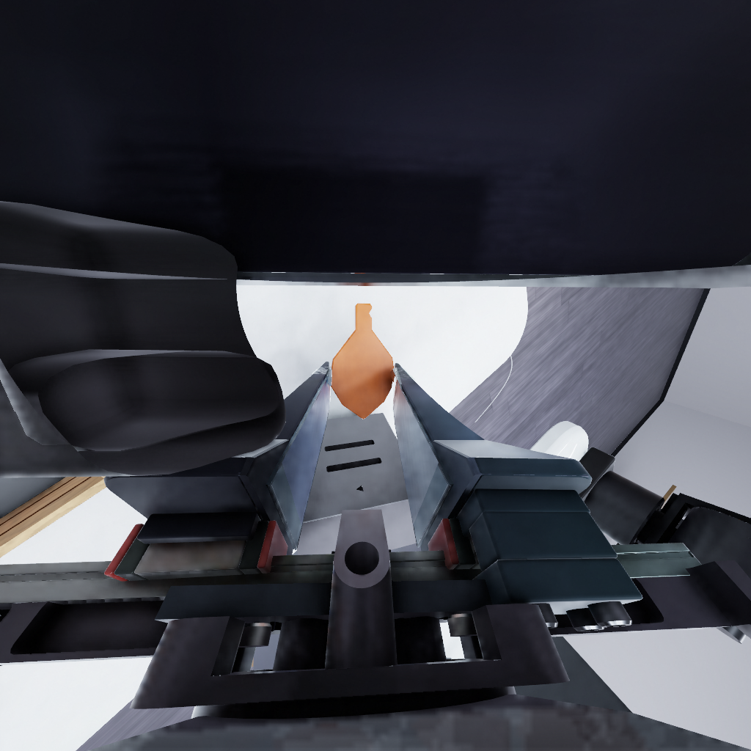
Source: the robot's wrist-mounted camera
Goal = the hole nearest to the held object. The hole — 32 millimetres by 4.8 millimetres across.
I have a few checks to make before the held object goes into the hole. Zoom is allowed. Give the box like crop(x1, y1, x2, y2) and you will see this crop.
crop(190, 280, 440, 530)
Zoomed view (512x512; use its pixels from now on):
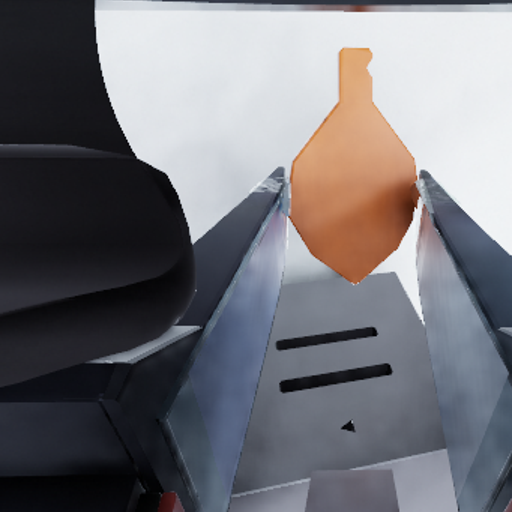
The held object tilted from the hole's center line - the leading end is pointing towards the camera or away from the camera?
Towards
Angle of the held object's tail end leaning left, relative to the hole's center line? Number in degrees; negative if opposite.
0
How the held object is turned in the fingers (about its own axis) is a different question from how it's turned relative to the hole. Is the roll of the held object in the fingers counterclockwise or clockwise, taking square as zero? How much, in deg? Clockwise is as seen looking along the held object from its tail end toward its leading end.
Counterclockwise, 12°
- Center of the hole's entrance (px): [337, 377]
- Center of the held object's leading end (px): [354, 283]
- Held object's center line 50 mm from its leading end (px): [354, 81]
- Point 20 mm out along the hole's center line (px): [336, 320]
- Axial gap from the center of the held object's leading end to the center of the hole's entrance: 33 mm
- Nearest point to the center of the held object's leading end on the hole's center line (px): [336, 279]
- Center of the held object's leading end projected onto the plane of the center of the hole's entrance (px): [353, 381]
